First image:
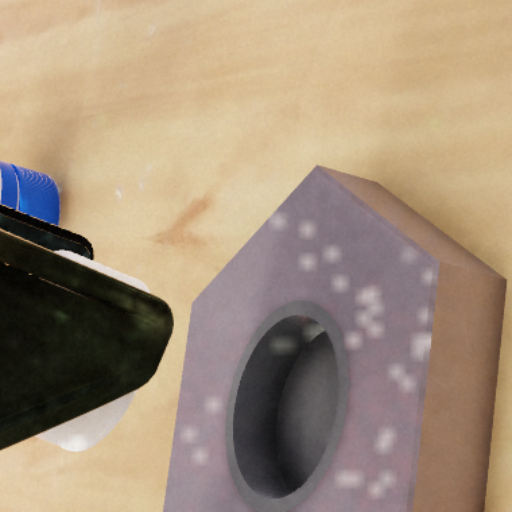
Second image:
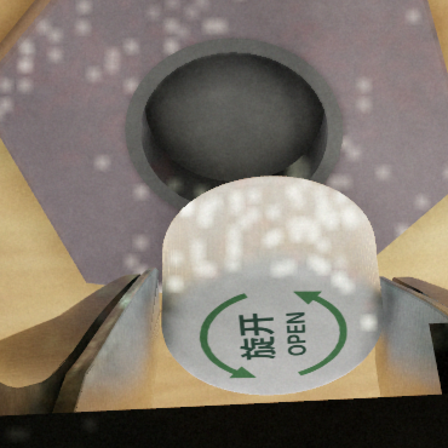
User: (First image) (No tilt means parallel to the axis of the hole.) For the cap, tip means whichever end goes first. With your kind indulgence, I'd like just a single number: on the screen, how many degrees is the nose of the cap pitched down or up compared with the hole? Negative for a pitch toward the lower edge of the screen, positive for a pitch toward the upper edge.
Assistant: -9°

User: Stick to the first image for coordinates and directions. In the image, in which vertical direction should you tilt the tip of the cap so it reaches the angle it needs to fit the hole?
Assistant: Up

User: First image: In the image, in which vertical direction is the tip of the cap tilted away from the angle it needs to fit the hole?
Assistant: Down

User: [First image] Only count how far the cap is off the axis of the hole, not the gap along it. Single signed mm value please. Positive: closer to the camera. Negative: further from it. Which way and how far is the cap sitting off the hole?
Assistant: -5

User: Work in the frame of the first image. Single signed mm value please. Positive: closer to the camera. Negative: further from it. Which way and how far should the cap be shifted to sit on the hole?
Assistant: 5

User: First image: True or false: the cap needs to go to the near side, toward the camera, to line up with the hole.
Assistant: True
